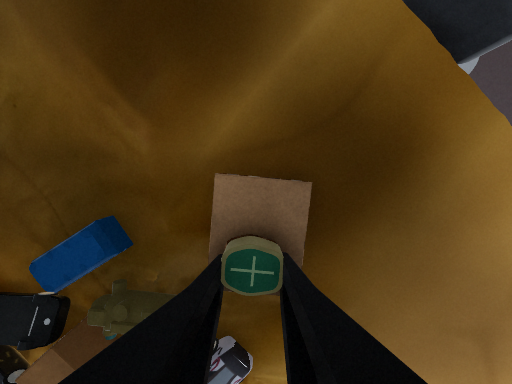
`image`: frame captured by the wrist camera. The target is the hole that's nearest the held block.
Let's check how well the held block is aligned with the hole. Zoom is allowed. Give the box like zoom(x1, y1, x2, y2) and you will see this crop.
zoom(200, 190, 320, 310)
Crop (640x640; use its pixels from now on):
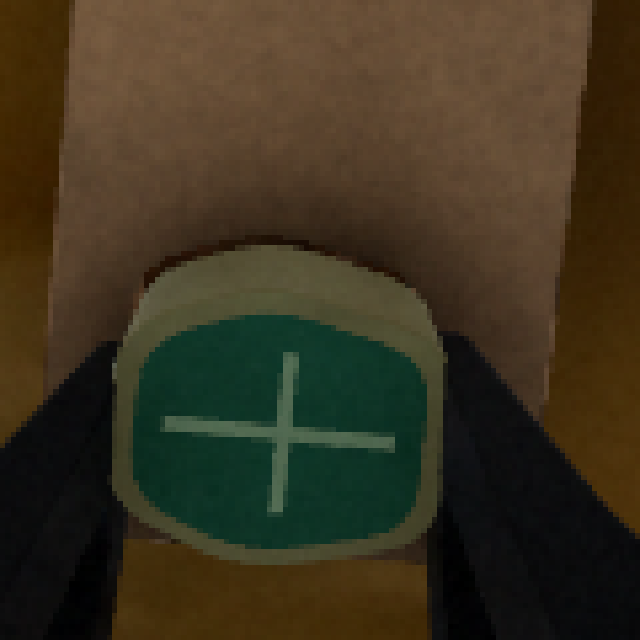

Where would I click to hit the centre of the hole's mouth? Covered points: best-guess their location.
(274, 354)

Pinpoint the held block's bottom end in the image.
(280, 367)

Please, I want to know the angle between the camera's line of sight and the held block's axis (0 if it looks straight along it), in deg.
20°

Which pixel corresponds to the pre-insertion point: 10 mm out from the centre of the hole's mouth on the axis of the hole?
(273, 395)

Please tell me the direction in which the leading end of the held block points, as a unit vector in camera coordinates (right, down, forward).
[-0.01, -0.03, 1.00]

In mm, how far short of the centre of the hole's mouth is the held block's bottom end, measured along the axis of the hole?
4.8 mm

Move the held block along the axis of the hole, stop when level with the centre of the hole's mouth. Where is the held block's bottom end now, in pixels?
(280, 348)

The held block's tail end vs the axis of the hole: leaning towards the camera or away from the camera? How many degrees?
towards, 3°
